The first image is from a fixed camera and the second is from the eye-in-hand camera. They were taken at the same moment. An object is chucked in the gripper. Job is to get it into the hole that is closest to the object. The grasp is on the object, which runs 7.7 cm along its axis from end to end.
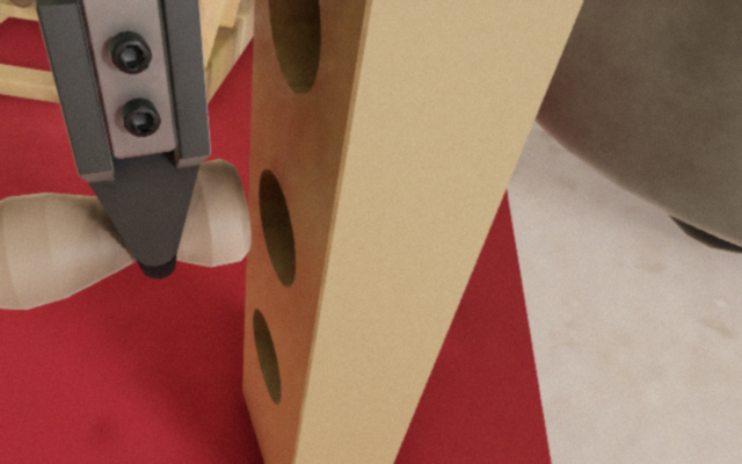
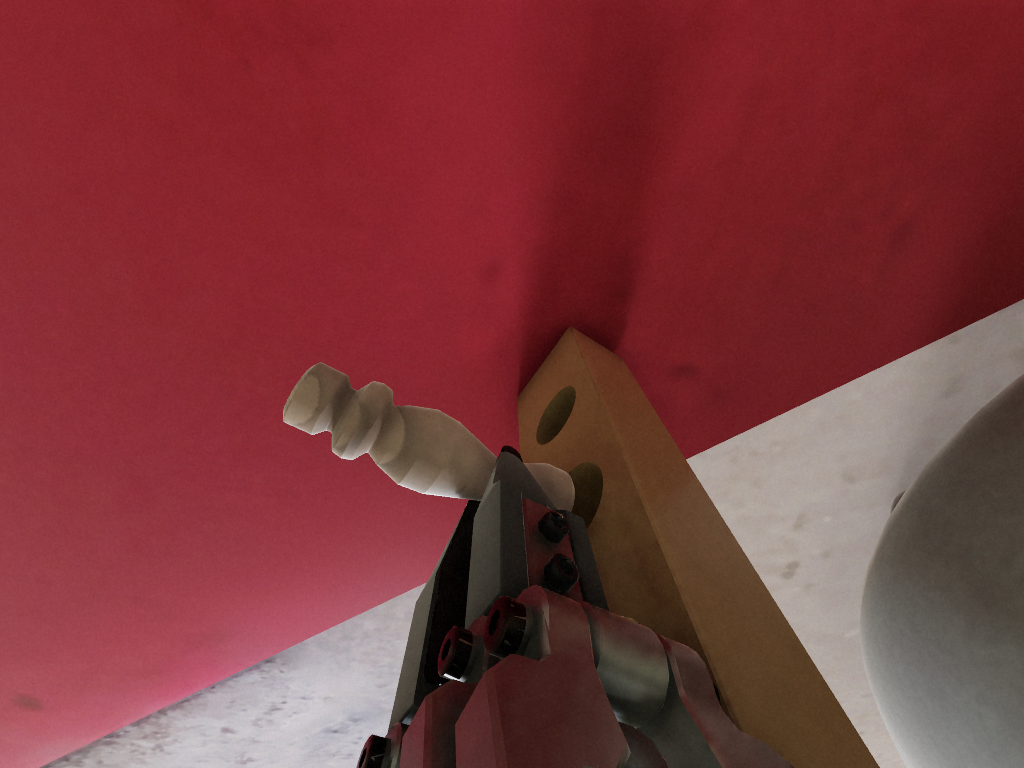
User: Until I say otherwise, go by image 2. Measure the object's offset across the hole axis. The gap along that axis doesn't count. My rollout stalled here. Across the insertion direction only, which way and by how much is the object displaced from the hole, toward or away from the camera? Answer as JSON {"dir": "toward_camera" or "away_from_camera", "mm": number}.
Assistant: {"dir": "toward_camera", "mm": 7}

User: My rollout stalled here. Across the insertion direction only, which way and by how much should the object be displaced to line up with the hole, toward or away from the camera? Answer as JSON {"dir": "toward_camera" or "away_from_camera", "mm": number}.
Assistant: {"dir": "away_from_camera", "mm": 7}

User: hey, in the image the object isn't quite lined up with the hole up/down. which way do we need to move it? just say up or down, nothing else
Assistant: up

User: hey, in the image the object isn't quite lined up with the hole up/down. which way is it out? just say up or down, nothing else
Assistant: down

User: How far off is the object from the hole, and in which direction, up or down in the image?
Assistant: 5 mm down
